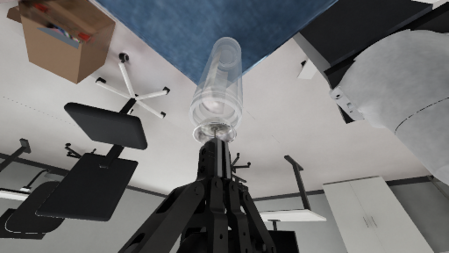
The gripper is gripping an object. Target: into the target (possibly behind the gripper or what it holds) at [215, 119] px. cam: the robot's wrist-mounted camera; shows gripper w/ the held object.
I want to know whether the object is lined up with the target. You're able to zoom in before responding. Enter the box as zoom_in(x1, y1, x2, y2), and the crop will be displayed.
zoom_in(150, 60, 250, 160)
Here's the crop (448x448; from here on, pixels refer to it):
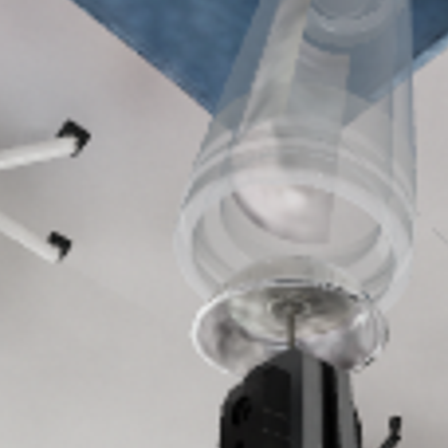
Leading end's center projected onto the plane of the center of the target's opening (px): (293, 274)
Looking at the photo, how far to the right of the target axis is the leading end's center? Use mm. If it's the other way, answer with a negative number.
+0.5
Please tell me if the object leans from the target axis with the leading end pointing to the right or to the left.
Left
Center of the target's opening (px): (293, 266)
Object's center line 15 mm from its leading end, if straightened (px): (284, 338)
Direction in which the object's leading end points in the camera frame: [-0.04, -0.81, 0.58]
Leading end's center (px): (291, 291)
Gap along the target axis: 6.0 mm
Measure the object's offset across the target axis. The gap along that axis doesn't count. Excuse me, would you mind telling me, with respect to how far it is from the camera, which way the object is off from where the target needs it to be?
Too far from the camera
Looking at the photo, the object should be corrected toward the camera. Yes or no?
Yes
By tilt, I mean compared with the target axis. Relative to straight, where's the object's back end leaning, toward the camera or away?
It's leaning away from the camera.
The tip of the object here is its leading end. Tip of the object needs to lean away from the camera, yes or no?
Yes
